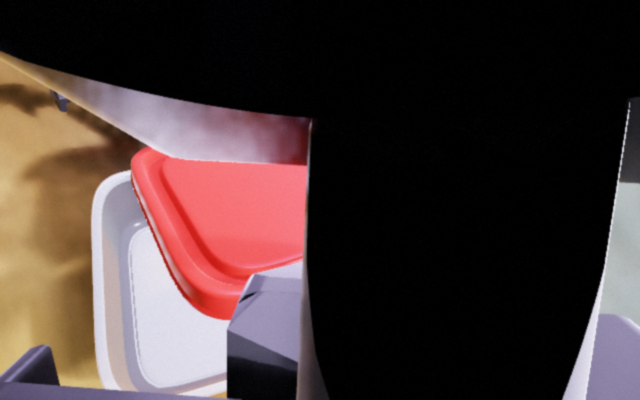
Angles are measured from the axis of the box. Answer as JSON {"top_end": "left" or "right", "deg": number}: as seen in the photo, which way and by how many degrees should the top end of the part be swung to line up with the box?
{"top_end": "right", "deg": 15}

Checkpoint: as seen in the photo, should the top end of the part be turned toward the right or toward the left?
right

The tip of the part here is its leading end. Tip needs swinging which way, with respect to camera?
Away from the camera.

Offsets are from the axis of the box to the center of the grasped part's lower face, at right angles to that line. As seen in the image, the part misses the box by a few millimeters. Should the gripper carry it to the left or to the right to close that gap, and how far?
To the left, 23.6 mm

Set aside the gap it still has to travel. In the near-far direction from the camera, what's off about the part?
It's too far from the camera.

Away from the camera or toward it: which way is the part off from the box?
away

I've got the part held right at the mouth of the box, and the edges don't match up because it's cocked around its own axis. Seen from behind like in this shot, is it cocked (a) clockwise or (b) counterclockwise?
b

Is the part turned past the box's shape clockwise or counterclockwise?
counterclockwise
